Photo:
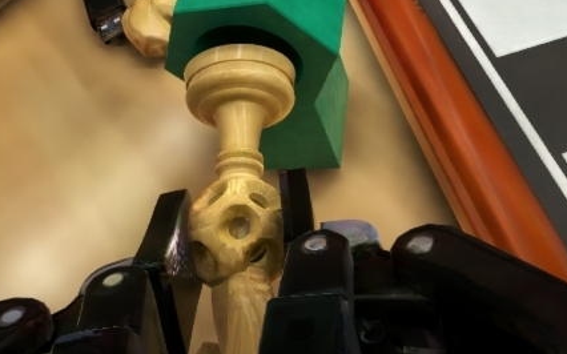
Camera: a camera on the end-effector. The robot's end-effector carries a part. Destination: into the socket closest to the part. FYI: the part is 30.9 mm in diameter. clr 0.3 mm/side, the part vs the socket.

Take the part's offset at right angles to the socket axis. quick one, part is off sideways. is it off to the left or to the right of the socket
to the left

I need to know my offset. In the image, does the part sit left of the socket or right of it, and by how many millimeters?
Left of it, 1.3 mm

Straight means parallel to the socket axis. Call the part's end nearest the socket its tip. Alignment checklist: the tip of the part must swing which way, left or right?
right

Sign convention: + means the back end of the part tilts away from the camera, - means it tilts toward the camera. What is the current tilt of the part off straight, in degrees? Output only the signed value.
+3

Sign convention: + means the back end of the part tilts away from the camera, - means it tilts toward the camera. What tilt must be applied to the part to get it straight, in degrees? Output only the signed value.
-3

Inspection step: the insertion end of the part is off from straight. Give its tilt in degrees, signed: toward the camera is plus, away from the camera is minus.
3°

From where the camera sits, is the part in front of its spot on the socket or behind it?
behind

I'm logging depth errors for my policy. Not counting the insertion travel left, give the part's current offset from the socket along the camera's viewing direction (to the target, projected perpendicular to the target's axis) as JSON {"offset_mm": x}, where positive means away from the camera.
{"offset_mm": 2.2}
